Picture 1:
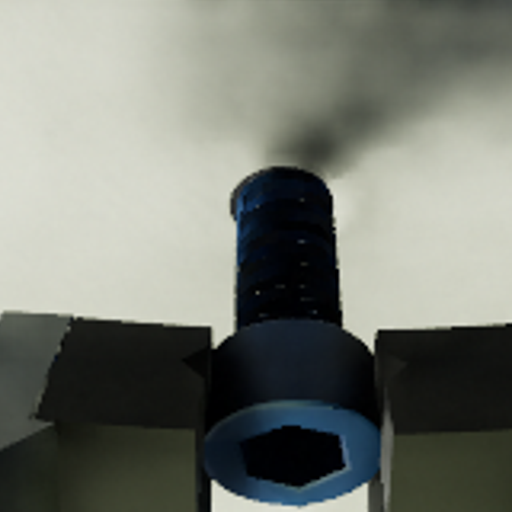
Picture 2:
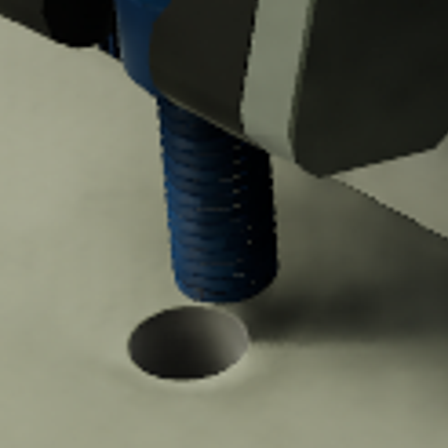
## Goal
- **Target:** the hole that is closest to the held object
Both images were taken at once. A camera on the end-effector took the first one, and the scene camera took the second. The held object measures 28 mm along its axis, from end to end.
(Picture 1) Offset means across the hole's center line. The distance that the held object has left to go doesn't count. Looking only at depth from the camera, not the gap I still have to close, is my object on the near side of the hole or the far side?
It's on the near side.
